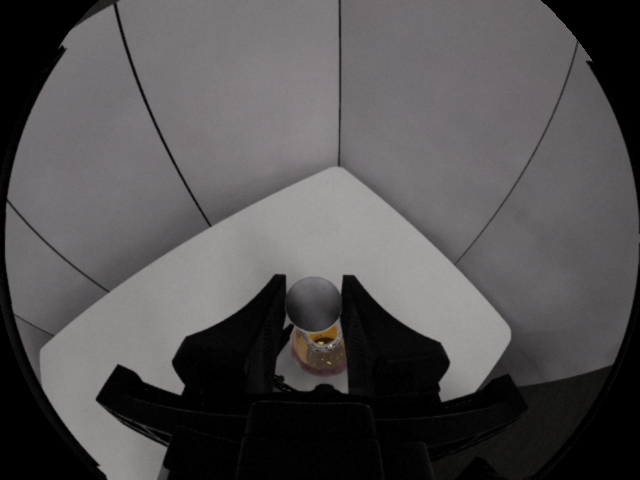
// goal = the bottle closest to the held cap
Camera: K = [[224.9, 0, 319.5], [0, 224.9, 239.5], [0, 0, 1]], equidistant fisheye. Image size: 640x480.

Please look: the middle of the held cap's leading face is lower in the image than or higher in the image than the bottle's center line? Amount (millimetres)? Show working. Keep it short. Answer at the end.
Lower end at (314,307), bottle at (323,327)
Gap along the axis ≈ 26.2 mm
Pushed straight on, it lands at (316,319)
Its miss has a component of 8.4 px toward the top of the picture
Scale that way ≈ 1.42 px/mm
Offset = 8.4 / 1.42 = 5.9 mm
Answer: 5.9 mm higher

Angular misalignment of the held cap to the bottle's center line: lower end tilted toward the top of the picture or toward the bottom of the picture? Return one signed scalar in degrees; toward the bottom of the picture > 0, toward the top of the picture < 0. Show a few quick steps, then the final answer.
Lower end at (314,307)
10 mm back along its center line: (313,304)
If it were straight, that would be at (312,301)
The difference has a component of 2.0 px toward the bottom of the picture
At about 1.77 px/mm, that's 2.0 / 1.77 = 1.1 mm
Its top leans asin(1.1 / 10) = 6° that way, so its lower end points toward the top of the picture
Answer: -6
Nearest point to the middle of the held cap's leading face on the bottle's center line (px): (321,317)
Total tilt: 7 degrees
